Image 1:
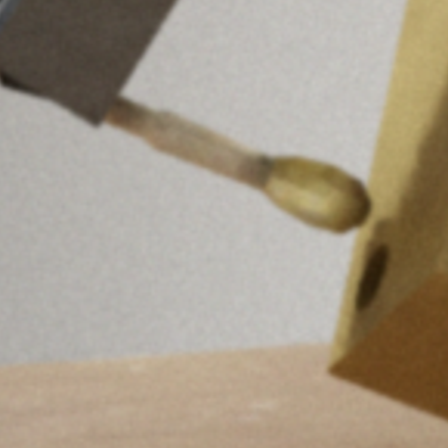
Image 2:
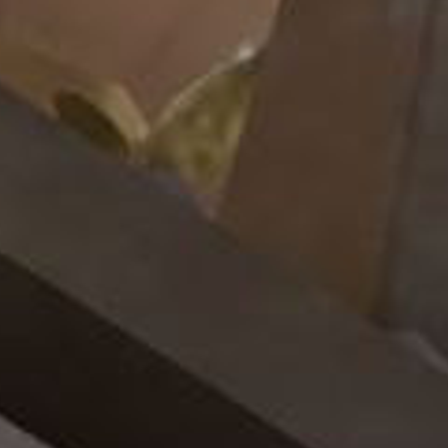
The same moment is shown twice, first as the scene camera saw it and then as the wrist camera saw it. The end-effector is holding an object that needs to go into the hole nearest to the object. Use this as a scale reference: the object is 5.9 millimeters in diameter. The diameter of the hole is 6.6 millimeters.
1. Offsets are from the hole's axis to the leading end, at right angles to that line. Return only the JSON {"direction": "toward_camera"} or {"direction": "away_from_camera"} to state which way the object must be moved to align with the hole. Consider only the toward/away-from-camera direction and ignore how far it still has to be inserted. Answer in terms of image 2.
{"direction": "away_from_camera"}

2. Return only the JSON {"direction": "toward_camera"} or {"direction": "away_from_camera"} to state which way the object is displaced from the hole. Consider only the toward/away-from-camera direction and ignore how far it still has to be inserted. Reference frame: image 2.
{"direction": "toward_camera"}

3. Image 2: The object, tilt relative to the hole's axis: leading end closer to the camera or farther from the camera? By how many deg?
2 deg farther

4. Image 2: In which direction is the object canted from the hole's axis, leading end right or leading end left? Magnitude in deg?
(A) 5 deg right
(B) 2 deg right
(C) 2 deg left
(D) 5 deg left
A

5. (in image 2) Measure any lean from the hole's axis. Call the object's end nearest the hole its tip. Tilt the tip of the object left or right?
Left
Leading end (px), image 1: (365, 213)
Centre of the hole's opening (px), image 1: (371, 277)
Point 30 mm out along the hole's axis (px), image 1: (72, 158)
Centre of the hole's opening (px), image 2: (92, 127)
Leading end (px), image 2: (161, 188)
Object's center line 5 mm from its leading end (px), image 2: (207, 128)
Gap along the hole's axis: 1 mm
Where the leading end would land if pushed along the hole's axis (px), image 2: (146, 204)
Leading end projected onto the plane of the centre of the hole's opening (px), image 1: (379, 219)

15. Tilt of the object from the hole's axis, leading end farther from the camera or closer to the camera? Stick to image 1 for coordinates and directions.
Farther

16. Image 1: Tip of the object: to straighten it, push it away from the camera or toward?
Toward
